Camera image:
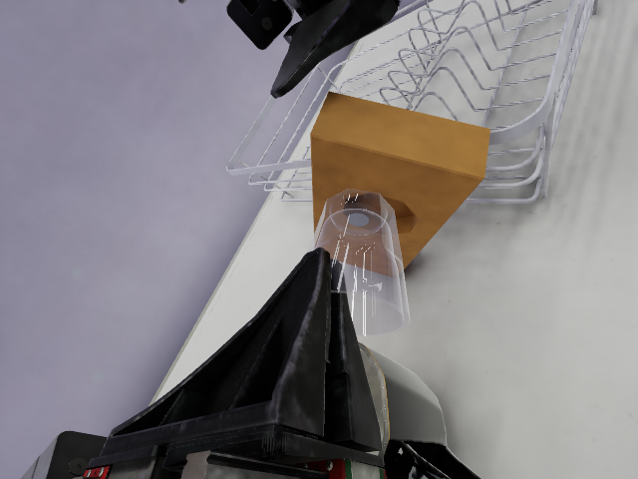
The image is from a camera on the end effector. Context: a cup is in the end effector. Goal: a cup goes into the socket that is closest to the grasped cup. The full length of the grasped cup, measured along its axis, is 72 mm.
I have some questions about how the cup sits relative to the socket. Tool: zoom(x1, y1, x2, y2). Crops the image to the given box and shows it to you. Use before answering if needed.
zoom(230, 140, 440, 350)
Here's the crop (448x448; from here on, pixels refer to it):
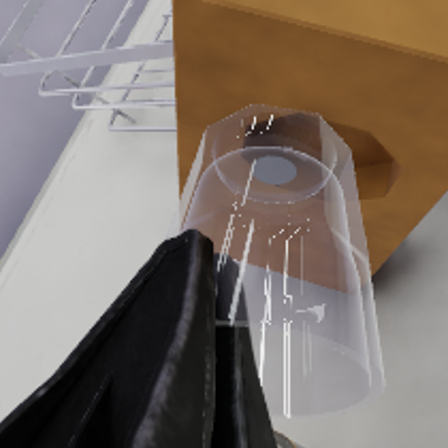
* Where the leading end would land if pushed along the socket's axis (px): (277,141)
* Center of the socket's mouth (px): (317,162)

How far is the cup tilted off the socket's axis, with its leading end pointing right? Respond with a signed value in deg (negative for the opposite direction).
-9
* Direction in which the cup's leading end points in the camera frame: [0.15, -0.81, 0.56]

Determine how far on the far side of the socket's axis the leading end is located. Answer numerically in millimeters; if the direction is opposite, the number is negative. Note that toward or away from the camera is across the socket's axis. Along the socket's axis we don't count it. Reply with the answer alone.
-6.1

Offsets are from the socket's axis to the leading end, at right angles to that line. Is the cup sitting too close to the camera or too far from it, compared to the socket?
Too close

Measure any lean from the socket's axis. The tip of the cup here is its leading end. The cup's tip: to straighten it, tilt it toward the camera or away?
Toward, by 11°.

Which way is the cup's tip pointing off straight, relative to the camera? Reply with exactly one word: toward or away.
away

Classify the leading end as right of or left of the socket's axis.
Left

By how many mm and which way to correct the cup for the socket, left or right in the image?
13.9 mm right
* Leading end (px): (273,156)
